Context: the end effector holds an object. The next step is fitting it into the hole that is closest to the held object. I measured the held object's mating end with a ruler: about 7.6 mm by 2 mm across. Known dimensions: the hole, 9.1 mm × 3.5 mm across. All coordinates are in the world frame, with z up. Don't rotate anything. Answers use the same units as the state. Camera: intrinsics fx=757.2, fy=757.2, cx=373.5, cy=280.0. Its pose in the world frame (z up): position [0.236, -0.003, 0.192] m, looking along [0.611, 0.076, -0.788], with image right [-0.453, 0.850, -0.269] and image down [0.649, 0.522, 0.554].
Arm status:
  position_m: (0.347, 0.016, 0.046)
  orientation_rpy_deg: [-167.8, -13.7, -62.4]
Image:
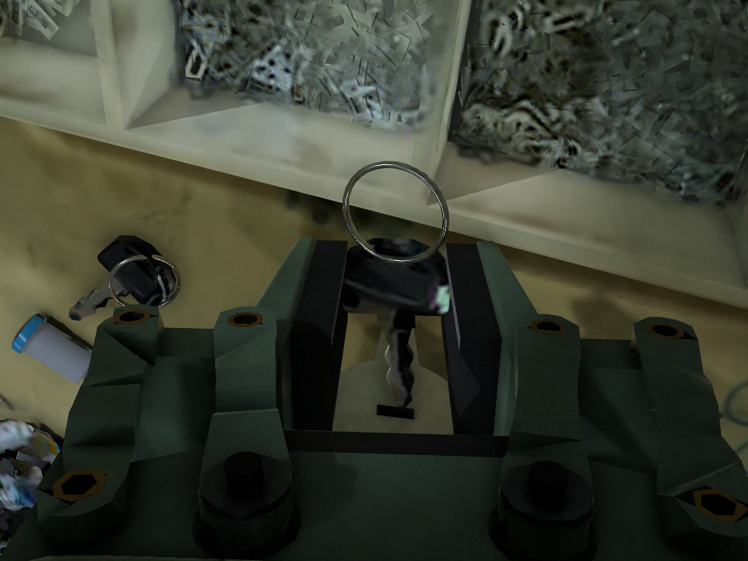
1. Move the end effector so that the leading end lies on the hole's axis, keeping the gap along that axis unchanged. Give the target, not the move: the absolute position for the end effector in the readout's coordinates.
(0.348, 0.015, 0.046)

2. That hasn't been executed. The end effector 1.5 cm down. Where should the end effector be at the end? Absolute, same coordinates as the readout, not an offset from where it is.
(0.347, 0.016, 0.031)
